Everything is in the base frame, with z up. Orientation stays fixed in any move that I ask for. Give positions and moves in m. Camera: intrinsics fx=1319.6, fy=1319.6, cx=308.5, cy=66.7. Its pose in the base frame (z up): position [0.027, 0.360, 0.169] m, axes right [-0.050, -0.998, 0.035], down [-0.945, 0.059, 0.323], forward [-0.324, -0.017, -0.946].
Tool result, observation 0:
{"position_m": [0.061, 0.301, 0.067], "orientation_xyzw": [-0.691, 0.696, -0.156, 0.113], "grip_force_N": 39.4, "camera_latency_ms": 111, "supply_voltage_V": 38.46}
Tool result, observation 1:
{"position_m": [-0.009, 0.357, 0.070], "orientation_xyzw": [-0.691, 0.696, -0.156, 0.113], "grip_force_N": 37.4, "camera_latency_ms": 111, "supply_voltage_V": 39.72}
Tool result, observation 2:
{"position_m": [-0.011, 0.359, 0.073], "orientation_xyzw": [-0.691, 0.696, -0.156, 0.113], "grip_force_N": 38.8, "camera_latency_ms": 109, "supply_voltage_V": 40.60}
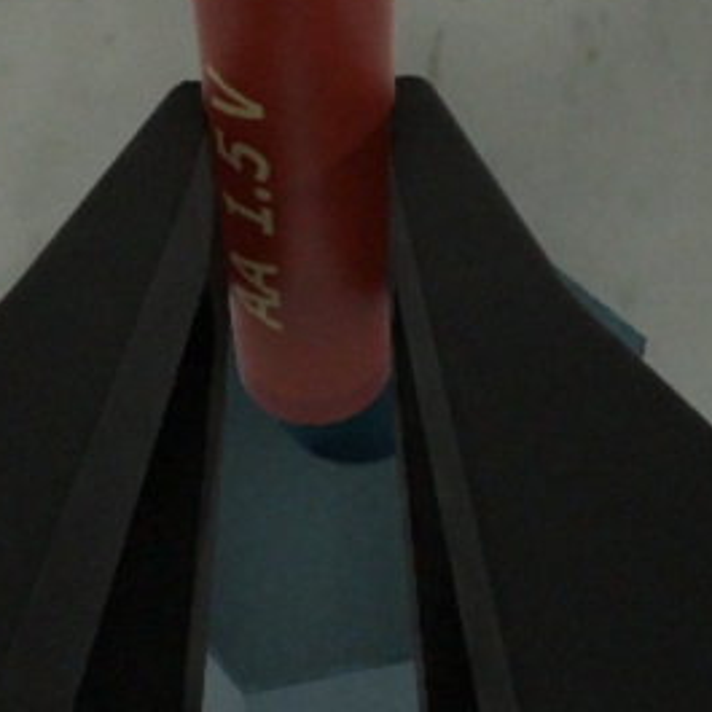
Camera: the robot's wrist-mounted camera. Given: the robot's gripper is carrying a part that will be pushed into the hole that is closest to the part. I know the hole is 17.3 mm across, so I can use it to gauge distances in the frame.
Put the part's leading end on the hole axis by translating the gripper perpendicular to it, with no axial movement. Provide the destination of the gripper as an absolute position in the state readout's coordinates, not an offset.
[-0.006, 0.355, 0.063]

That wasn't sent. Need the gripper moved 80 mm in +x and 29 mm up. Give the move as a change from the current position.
[0.080, 0.000, 0.029]
